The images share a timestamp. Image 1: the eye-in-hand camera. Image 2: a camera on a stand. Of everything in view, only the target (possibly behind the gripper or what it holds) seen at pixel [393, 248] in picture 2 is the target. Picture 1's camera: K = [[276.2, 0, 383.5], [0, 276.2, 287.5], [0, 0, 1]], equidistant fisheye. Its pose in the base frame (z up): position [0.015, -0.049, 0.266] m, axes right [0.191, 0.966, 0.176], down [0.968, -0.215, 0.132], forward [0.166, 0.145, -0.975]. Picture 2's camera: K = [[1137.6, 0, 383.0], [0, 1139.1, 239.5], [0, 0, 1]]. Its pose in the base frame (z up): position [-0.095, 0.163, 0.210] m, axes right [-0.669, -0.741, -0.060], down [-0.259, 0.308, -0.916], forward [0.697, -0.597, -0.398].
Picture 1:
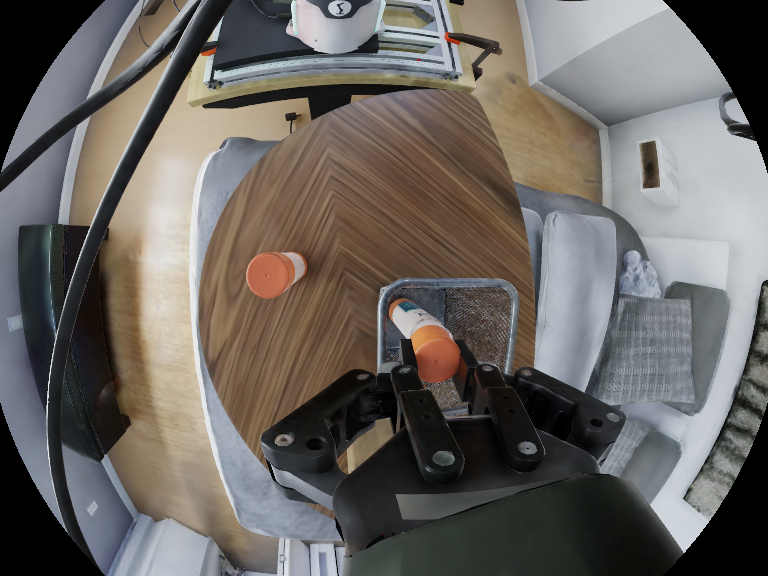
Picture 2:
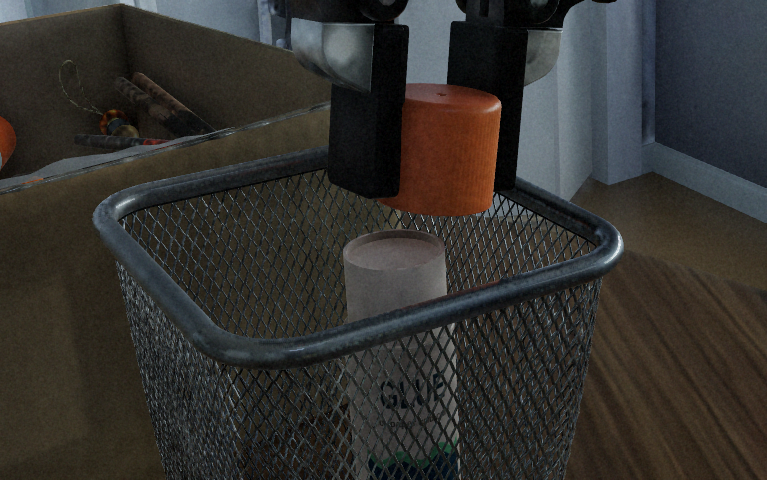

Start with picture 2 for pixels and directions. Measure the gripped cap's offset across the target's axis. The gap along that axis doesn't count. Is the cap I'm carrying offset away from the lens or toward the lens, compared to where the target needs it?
It's offset away from the lens.
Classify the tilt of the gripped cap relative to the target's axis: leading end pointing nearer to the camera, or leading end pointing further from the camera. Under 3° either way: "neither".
nearer
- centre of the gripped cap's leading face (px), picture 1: (429,346)
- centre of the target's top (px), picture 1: (437,344)
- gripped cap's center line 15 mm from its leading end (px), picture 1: (434,355)
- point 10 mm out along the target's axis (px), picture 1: (442,349)
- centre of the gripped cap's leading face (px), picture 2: (432,198)
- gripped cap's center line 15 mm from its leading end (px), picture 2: (437,135)
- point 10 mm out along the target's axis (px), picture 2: (391,208)
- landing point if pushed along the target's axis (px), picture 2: (434,242)
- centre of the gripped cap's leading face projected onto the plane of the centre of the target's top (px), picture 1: (424,340)
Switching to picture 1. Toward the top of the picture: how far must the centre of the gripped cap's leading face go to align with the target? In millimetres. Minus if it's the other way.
-3.1
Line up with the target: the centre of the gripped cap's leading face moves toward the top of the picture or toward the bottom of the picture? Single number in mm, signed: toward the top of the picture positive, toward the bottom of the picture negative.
-3.1
